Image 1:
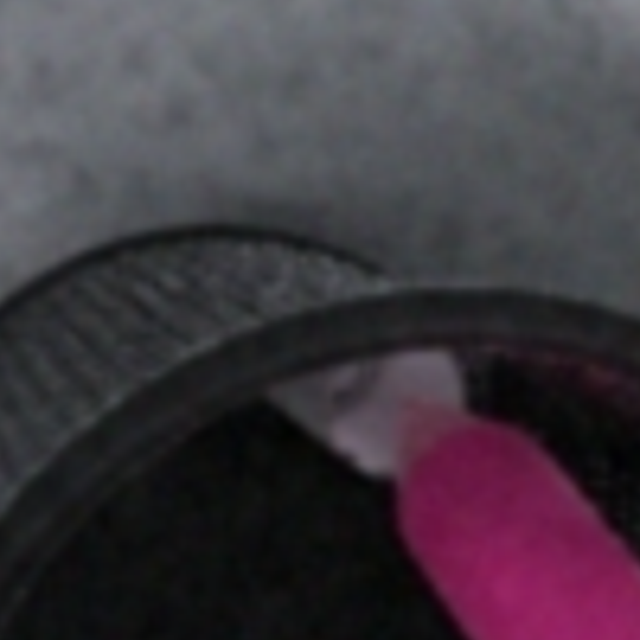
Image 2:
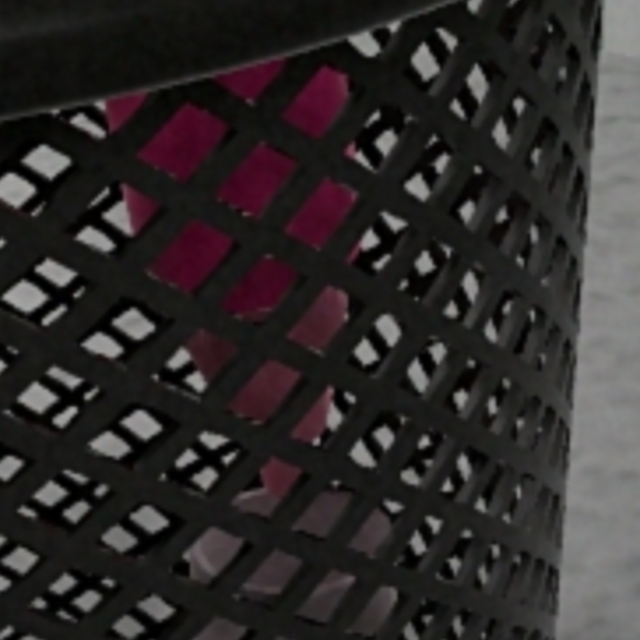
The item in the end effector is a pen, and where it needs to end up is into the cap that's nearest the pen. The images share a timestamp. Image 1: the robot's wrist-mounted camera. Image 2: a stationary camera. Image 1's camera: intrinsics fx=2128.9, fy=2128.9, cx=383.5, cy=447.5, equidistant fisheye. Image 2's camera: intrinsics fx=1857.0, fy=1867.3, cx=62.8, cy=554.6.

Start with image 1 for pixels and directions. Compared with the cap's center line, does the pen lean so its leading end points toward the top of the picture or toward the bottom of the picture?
up

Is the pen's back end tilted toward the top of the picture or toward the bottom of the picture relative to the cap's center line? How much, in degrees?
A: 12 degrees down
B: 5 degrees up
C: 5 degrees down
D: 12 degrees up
A

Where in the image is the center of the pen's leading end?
(409, 408)

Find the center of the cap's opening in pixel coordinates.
(398, 403)

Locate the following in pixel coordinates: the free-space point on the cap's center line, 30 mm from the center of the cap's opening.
(488, 459)

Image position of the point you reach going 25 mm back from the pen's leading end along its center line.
(482, 507)

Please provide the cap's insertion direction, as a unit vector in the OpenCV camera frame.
[-0.27, -0.19, 0.94]

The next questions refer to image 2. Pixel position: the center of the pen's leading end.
(291, 492)

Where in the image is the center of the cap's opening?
(291, 537)

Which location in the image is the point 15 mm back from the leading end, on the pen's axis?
(265, 336)

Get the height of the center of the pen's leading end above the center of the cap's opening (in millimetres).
4.0

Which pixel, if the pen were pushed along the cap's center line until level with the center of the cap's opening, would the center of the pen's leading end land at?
(292, 535)

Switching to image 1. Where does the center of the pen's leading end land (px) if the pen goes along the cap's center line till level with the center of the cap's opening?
(398, 401)
